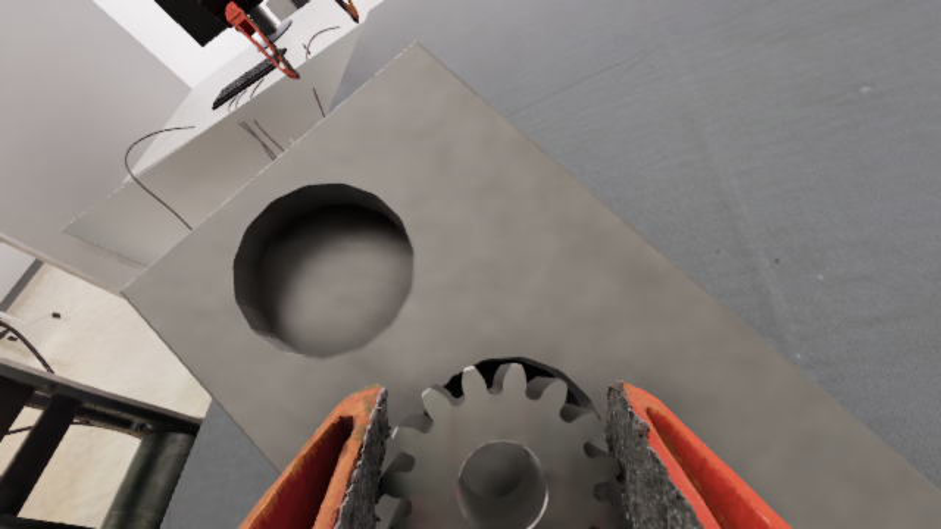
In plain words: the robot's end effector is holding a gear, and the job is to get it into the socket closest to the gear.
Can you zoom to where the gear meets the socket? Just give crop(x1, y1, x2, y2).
crop(260, 159, 630, 529)
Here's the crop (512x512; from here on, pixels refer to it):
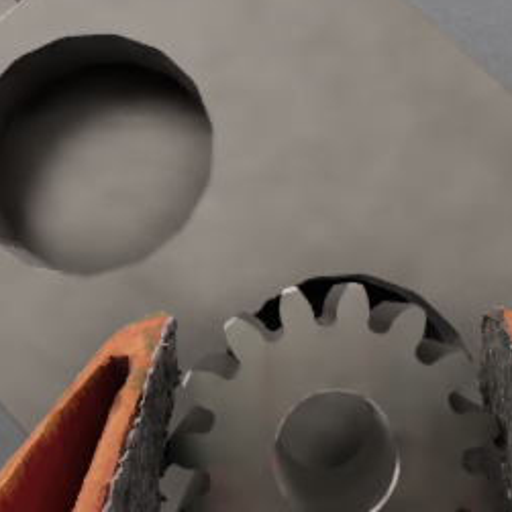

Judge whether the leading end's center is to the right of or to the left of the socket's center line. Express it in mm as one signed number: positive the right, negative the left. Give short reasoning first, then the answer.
Leading end at (322, 417), socket at (349, 412)
Gap along the axis ≈ 7.1 mm
Pushed straight in, it lands at (319, 411)
Its miss has a component of 29.5 px to the left
Scale that way ≈ 5.82 px/mm
Offset = 29.5 / 5.82 = 5.1 mm
Final answer: -5.1

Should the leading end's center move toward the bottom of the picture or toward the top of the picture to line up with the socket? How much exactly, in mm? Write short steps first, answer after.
Leading end at (322, 417), socket at (349, 412)
Gap along the axis ≈ 7.1 mm
Pushed straight in, it lands at (319, 411)
Its miss has a component of 1.0 px toward the top of the picture
Scale that way ≈ 6.2 px/mm
Offset = 1.0 / 6.2 = 0.2 mm
Final answer: down, 0.2 mm

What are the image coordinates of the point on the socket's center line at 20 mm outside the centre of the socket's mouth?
(363, 433)

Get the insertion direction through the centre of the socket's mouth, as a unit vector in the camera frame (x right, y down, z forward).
[-0.02, 0.24, 0.97]

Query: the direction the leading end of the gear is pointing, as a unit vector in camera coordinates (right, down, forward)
[-0.02, 0.22, 0.98]

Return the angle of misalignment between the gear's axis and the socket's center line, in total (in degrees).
1 deg
